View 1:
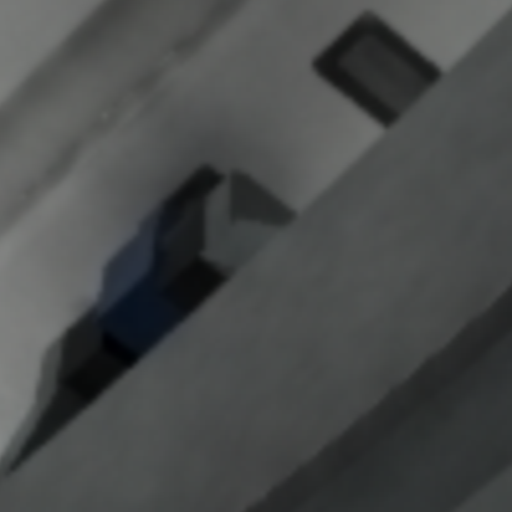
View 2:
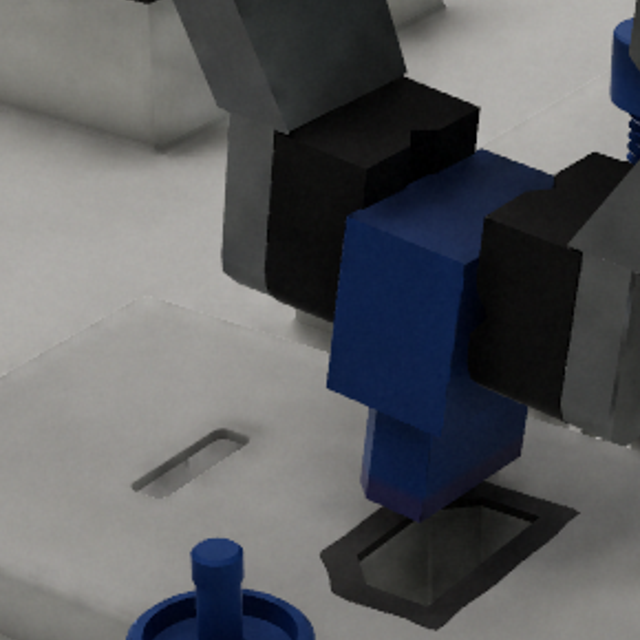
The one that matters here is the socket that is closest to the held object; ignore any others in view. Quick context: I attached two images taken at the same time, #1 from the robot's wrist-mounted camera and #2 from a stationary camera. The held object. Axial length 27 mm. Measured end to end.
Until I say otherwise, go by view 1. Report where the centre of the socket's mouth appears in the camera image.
(230, 236)
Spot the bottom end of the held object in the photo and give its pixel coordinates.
(189, 246)
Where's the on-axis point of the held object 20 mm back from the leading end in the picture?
(183, 315)
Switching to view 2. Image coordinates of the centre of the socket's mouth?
(438, 544)
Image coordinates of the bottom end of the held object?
(435, 472)
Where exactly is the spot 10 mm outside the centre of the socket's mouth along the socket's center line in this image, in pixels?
(439, 446)
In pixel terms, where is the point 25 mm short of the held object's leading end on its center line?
(471, 222)
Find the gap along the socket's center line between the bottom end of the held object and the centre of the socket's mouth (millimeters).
3.8 mm
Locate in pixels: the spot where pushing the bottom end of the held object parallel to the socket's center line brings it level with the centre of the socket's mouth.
(435, 509)
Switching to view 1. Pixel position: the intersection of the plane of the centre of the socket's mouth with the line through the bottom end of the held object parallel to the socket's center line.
(191, 232)
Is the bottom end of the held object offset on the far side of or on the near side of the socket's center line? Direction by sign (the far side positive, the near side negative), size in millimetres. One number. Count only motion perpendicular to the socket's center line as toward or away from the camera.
-0.1
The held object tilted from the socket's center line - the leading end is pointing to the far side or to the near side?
Far side
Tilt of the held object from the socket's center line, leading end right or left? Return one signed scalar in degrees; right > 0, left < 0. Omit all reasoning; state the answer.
-1
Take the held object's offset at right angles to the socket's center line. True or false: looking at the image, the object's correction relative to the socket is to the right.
True
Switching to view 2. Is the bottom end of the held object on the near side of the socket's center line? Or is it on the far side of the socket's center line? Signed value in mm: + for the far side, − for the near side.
6.2
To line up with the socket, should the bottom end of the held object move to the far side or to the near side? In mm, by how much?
Near side, 6.2 mm
